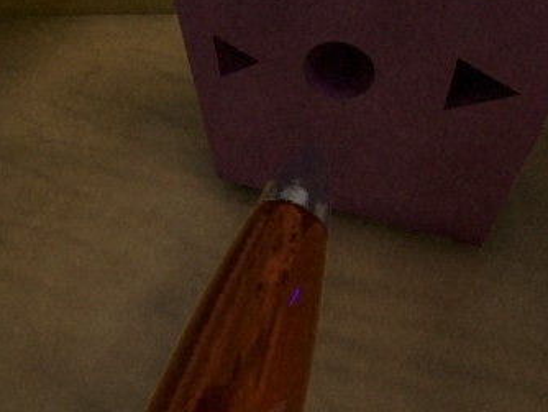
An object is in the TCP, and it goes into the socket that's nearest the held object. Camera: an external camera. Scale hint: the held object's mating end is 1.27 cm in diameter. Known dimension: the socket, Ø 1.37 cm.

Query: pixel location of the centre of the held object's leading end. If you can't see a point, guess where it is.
[314, 150]
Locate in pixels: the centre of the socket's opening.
[337, 71]
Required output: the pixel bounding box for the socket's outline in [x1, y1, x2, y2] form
[302, 41, 375, 98]
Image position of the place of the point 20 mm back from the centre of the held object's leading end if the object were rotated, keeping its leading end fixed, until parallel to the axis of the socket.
[272, 266]
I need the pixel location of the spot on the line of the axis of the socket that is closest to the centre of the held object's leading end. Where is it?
[306, 155]
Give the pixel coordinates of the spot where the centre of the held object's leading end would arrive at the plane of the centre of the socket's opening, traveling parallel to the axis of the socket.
[344, 66]
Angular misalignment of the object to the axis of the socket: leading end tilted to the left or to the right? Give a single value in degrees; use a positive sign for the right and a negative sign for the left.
0
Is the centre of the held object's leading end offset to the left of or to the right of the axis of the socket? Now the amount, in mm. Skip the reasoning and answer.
0.9 mm right
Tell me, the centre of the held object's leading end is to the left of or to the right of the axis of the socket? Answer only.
Right
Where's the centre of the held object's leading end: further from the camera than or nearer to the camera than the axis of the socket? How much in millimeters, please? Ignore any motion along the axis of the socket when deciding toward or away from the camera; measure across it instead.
1.8 mm nearer
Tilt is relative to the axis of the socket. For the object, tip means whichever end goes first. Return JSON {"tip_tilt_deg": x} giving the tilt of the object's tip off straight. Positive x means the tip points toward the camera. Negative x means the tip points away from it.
{"tip_tilt_deg": -6}
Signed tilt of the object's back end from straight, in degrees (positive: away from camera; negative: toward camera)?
-6°
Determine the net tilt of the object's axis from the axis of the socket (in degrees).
6
